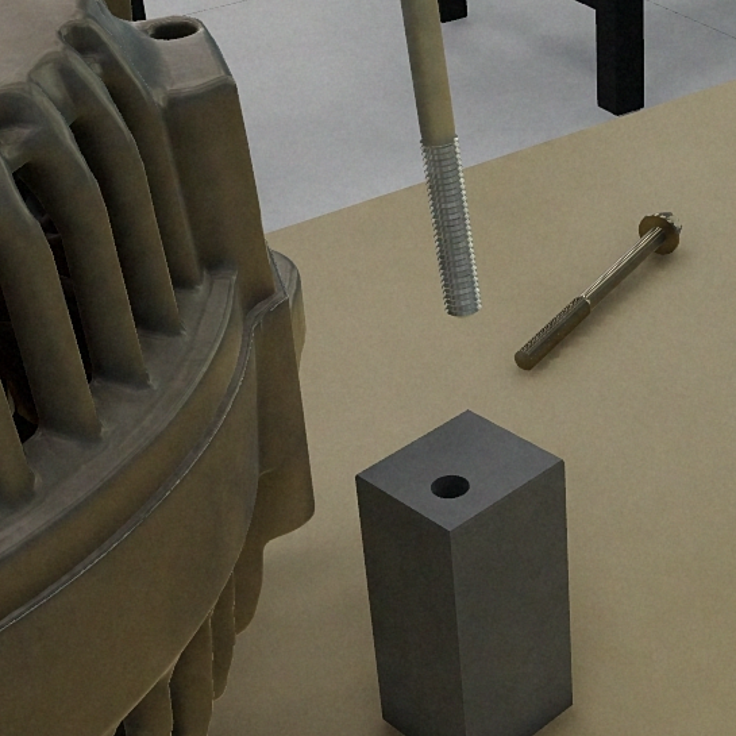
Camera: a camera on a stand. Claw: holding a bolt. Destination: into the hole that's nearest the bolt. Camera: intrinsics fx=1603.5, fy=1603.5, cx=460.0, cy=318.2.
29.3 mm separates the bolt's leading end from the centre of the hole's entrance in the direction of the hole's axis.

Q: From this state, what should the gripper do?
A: Tilt the bolt's upper end 4° right, pivoting on its lower end. Move the bolt 3.6 mm left and 2.4 mm away from the camera. Then slide it straight in.
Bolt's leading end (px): (464, 312)
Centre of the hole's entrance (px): (450, 486)
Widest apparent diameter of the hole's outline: 40 px
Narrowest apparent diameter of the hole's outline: 24 px
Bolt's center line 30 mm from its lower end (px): (432, 94)
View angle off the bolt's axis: 62°
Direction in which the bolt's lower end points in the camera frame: [0.13, 0.87, 0.48]
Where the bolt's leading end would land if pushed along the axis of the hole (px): (476, 495)
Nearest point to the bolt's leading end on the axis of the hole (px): (435, 305)
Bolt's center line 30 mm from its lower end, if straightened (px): (449, 95)
